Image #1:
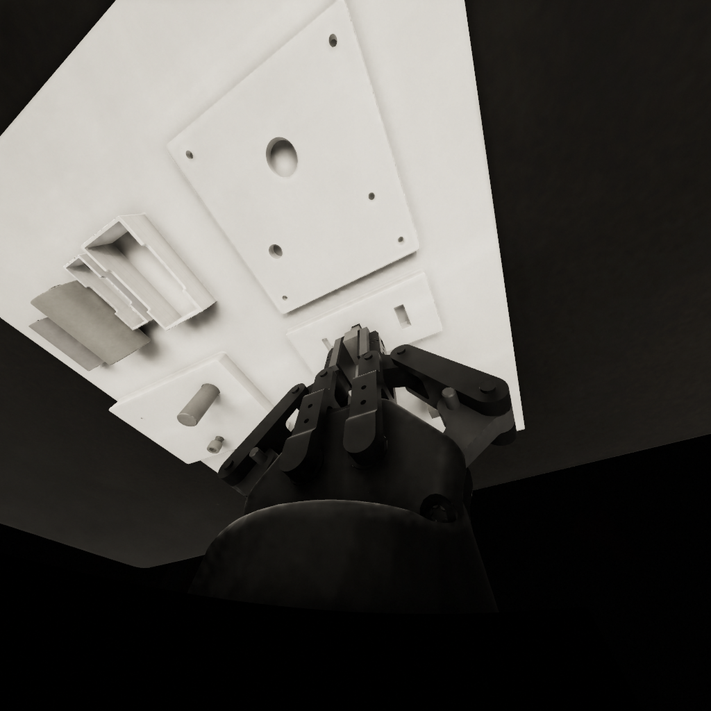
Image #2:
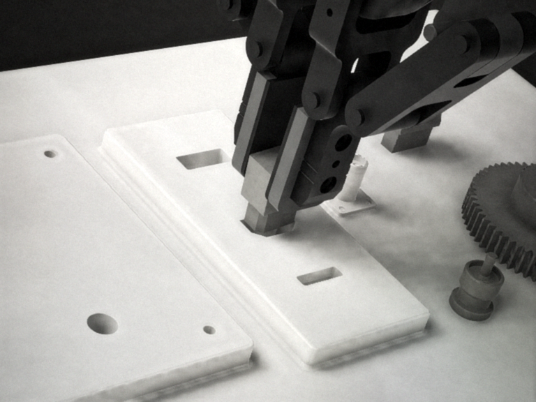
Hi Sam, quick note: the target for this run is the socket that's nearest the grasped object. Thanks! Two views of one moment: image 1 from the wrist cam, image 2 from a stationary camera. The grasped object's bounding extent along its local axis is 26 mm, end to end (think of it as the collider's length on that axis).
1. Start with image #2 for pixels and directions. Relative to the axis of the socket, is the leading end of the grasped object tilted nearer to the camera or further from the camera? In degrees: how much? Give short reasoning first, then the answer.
If it were straight, the grasped object would be seen about 56° from end-on
It's seen about 52° from end-on
Its back end leans 56 - 52 = 4° nearer to the camera, so its leading end points further from the camera
So: further, 4°
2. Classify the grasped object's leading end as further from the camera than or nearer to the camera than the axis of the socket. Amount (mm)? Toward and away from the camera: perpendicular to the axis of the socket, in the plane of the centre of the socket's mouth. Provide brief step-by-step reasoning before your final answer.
Image #2: leading end at (271,220), socket at (271,223)
Image #1: leading end at (359,336), socket at (358,335)
Let g be the gap along the axis, d the offset away from image #2's camera, and s the offset to the right in image #2
s ≈ -0.3 mm
In image #2 it looks 1.0 mm out along the axis: 0.83 g + 0.56 d = 1.0
In image #1 it looks 0.2 mm across the axis (right is positive): 0.93 d - 0.36 s = 0.2
Solving: g = 1.1 mm, d = 0.1 mm
So: further, 0.1 mm
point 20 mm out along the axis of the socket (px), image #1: (358,348)
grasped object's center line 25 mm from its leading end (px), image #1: (356,350)
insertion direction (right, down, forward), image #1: [0.03, -0.56, 0.83]
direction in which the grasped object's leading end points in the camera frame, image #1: [0.08, -0.48, 0.87]
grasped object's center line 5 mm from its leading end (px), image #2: (274,208)
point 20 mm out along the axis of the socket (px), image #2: (287,174)
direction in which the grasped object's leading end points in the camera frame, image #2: [-0.19, 0.77, 0.61]
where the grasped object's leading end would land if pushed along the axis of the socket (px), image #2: (270,223)
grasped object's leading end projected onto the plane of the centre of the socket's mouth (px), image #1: (359,335)
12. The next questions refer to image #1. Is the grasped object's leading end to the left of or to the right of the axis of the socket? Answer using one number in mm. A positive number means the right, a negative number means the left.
0.2
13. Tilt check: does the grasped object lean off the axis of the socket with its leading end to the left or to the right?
right
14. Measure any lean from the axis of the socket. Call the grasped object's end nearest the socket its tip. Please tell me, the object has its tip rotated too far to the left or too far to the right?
Too far to the right.
